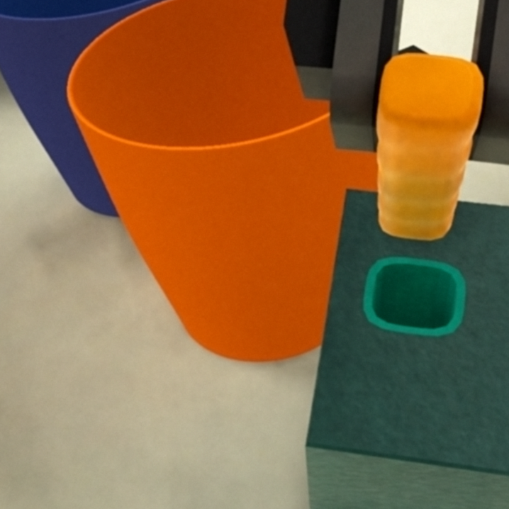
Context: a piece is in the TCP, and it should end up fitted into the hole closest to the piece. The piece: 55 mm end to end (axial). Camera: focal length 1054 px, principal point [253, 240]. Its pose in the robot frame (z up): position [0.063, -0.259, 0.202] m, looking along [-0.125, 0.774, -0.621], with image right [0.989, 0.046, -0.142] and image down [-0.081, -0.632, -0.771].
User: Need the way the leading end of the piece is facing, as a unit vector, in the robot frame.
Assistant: [-0.02, 0.61, -0.79]
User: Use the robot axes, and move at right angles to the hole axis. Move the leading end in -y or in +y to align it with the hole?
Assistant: +y
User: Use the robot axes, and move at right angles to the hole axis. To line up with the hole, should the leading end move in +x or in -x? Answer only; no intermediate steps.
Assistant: +x
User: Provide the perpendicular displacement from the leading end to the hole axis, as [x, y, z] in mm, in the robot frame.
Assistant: [2.4, 3.5, 1.0]
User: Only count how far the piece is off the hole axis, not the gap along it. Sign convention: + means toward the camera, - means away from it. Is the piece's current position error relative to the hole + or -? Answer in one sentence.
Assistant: The error is +.
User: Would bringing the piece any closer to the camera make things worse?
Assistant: Yes
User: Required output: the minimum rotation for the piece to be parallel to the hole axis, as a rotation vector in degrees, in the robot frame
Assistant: [-18, 3, 2]
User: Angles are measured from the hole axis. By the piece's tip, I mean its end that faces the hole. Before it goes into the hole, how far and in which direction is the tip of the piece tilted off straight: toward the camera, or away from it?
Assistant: 19° away from the camera
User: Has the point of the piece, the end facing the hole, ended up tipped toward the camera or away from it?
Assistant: Away from it
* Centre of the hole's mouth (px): [414, 295]
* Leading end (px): [414, 213]
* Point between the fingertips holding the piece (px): [431, 83]
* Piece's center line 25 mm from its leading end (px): [420, 167]
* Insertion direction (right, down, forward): [0.07, 0.52, 0.85]
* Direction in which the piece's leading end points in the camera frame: [0.12, 0.23, 0.97]
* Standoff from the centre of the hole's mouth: 34 mm
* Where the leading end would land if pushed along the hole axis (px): [403, 313]
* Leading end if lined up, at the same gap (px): [427, 193]
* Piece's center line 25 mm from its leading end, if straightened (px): [426, 115]
